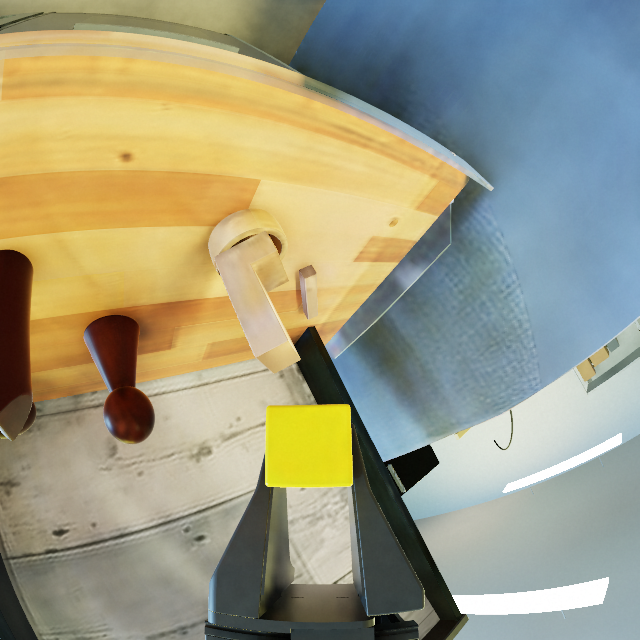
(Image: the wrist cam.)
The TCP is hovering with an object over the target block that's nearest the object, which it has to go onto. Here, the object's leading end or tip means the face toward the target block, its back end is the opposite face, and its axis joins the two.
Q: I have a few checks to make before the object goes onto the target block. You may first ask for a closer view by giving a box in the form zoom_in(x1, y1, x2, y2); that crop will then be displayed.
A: zoom_in(220, 280, 430, 490)
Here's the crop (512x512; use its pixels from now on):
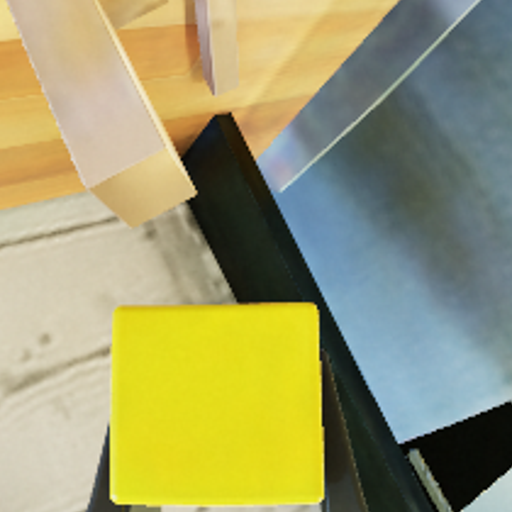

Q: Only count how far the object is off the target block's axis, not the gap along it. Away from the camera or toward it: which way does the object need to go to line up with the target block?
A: toward

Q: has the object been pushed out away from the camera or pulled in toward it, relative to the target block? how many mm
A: pushed out away from the camera, 4 mm

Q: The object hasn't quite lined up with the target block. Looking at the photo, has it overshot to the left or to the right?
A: It has overshot to the right.

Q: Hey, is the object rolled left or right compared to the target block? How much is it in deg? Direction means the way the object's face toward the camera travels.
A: 5° right

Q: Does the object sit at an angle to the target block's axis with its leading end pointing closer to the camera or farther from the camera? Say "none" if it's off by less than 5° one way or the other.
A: none

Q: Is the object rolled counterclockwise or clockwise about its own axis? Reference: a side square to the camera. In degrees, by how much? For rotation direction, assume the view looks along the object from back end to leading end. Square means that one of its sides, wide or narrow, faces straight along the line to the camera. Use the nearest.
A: 4° counterclockwise

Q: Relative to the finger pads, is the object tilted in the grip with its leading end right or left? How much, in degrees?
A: 0°

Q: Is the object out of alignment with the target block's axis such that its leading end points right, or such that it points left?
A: Right

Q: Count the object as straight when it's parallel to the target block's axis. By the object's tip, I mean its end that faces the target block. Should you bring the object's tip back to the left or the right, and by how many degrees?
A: The left, 26°

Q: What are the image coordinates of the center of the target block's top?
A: (148, 192)

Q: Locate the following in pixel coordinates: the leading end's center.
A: (227, 333)

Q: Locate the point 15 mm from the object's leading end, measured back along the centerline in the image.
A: (228, 417)

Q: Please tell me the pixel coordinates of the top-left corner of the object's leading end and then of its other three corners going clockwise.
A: (110, 303), (317, 299), (304, 350), (168, 353)

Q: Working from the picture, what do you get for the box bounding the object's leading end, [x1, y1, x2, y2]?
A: [110, 299, 317, 353]

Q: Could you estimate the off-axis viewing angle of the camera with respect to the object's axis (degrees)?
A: 82

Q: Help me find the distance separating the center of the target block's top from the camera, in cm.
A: 14.0 cm

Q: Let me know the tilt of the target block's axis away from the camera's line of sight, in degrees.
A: 70

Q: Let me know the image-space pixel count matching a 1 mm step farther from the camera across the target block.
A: 1.9

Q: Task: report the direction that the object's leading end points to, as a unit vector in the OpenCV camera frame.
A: [-0.02, -0.90, 0.43]

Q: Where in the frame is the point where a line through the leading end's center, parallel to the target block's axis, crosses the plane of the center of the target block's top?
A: (158, 197)

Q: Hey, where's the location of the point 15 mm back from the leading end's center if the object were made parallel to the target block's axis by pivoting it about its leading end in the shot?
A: (266, 407)
